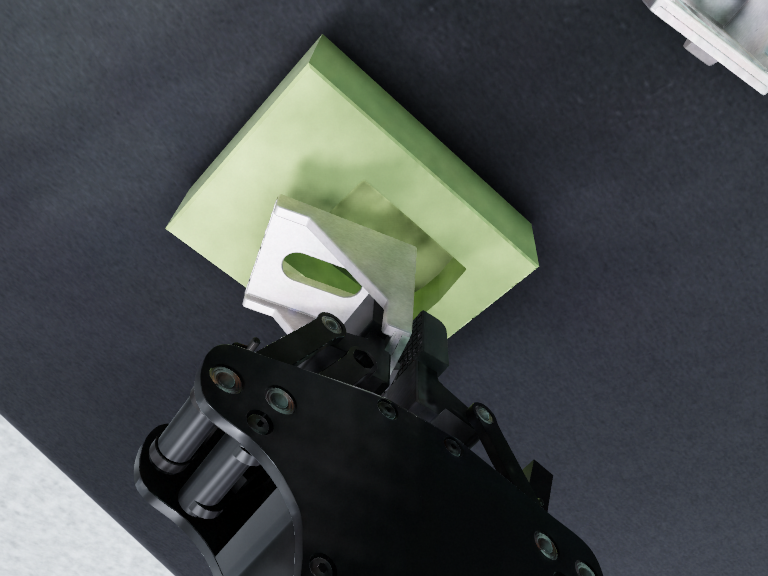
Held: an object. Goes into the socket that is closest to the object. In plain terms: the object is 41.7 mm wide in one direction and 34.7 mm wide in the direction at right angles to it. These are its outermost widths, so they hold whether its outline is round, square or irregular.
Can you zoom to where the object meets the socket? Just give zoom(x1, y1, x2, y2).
zoom(150, 70, 560, 480)
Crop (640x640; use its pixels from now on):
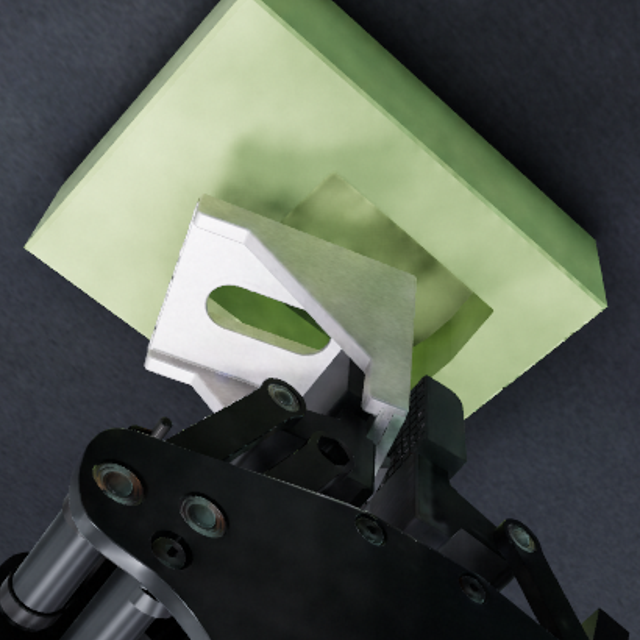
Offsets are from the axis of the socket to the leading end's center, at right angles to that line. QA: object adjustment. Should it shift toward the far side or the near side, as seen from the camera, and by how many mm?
Far side, 3.5 mm
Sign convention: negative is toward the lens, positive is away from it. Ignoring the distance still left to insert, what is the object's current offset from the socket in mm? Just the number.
-3.5
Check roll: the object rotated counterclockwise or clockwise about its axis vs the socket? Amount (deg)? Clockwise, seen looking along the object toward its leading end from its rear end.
Counterclockwise, 21 degrees
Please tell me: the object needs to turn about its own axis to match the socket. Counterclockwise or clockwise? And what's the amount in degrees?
Clockwise, 21 degrees
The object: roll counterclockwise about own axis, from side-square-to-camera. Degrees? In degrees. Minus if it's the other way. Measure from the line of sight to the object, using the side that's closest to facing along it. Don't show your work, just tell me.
-7
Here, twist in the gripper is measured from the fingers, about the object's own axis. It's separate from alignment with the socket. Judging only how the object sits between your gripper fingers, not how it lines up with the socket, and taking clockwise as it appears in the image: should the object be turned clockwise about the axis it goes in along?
Yes
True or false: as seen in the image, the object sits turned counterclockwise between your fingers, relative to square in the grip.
True
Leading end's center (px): (284, 305)
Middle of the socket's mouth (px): (355, 305)
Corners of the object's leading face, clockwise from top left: (195, 253), (385, 322), (369, 355), (182, 289)
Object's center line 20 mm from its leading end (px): (268, 370)
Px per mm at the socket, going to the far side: 4.5
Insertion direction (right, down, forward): [0.07, -0.56, 0.83]
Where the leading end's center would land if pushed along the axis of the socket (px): (291, 277)
